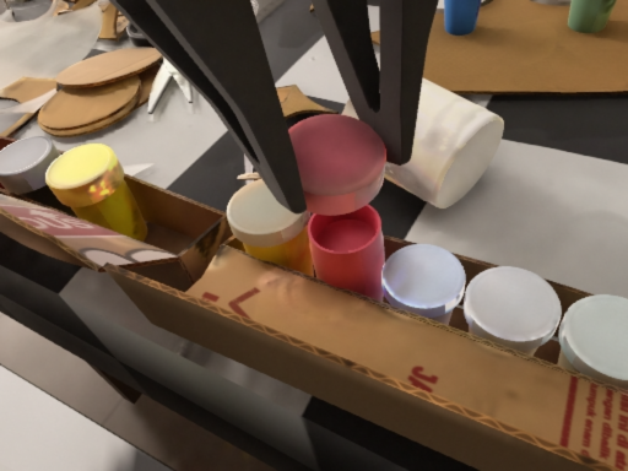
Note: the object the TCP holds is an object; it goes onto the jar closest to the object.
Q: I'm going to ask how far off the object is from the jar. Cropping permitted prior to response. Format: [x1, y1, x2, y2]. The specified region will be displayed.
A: [220, 40, 480, 300]
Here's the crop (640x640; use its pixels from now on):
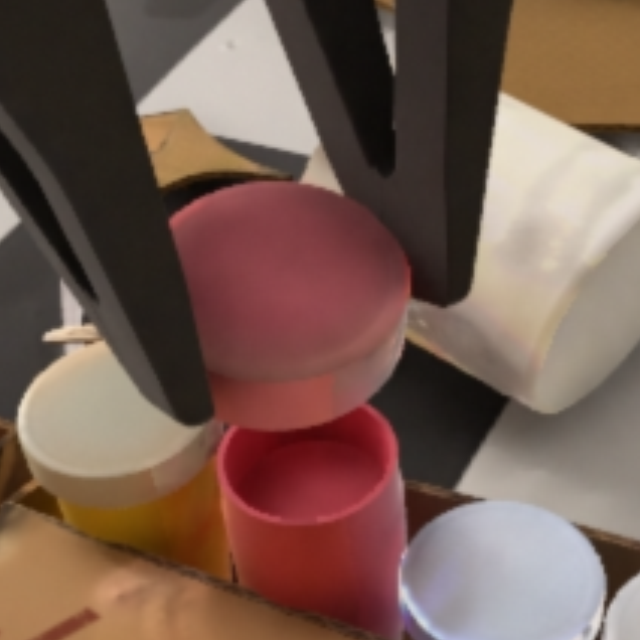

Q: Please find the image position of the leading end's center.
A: (273, 326)

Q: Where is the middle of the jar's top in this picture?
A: (306, 454)

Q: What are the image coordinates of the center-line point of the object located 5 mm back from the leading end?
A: (273, 298)

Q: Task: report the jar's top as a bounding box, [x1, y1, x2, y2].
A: [216, 390, 397, 525]

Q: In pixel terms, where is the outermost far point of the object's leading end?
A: (262, 232)

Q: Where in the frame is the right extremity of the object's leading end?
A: (402, 314)

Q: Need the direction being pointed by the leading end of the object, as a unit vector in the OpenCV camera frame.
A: [0.03, 0.54, 0.84]

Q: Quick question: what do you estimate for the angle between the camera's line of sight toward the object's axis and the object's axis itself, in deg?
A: 40

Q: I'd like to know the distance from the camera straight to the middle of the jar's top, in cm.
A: 16.6 cm

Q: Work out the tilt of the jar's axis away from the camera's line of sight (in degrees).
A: 43

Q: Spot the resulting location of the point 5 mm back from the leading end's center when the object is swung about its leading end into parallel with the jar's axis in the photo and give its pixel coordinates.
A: (268, 293)

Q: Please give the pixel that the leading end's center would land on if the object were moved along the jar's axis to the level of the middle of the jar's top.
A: (298, 484)

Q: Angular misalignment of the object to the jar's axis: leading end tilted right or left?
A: left

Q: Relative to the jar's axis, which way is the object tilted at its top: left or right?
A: right

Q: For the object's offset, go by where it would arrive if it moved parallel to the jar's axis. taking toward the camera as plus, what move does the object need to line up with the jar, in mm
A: -5.1 mm

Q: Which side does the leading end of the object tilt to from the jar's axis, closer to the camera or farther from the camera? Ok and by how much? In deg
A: 10 degrees farther

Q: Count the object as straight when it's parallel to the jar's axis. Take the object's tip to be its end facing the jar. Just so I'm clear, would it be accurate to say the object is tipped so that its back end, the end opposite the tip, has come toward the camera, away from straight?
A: Yes
